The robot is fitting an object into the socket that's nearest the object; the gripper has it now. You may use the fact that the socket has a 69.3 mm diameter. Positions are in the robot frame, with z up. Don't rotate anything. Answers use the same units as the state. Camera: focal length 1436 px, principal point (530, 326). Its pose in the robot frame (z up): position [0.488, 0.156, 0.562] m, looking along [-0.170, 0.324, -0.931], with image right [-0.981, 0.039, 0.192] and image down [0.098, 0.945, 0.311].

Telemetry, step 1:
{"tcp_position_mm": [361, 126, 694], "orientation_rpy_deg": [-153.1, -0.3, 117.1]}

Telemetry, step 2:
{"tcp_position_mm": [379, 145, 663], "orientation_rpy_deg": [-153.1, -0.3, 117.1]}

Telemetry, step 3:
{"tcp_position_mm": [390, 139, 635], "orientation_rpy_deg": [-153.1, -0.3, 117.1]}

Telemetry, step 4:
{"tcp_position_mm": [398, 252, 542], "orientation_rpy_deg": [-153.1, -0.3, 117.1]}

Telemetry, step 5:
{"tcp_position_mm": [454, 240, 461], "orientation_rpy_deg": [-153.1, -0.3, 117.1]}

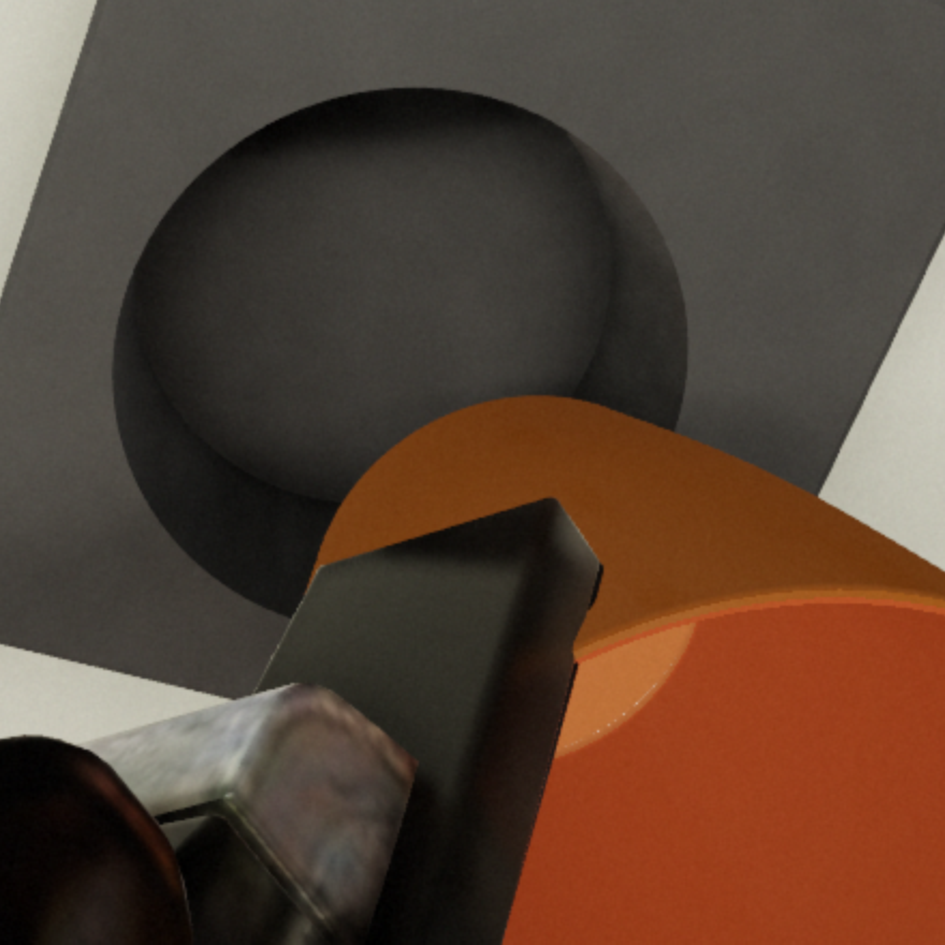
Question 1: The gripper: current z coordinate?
461
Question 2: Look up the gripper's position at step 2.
[379, 145, 663]
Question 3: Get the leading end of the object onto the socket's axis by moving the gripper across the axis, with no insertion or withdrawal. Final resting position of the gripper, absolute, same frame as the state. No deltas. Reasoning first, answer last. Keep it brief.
Now at [454, 240, 461]
Move by [11, -28, 0]
x: 454 + 11 = 465
y: 240 - 28 = 212
z: 461 + 0 = 461
Final answer: [465, 212, 461]
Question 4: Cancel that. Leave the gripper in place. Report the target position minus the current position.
[0, 0, 0]
